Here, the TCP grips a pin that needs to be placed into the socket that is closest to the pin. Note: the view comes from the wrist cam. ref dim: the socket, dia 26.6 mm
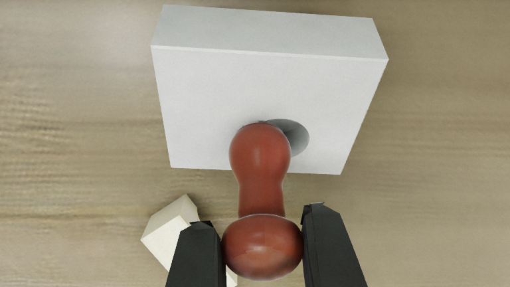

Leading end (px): (259, 139)
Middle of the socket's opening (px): (278, 140)
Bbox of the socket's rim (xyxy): [247, 118, 309, 159]
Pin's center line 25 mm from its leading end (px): (260, 189)
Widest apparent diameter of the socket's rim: 62 px
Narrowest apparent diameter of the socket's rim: 41 px
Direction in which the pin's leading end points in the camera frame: [-0.01, -0.77, 0.64]
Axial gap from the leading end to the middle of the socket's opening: 1.4 mm
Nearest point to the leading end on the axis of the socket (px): (278, 143)
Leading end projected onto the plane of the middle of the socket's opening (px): (259, 136)

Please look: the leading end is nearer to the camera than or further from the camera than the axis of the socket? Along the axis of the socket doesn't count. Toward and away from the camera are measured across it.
Nearer

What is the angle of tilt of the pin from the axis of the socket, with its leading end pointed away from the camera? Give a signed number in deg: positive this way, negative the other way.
-1

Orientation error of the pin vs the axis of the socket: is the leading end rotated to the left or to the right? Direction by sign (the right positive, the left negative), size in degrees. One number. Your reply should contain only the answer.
-1

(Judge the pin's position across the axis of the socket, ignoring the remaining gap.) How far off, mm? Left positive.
8.1 mm

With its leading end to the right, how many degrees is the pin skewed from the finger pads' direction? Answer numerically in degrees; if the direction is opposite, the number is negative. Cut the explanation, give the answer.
3
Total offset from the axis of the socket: 8.6 mm
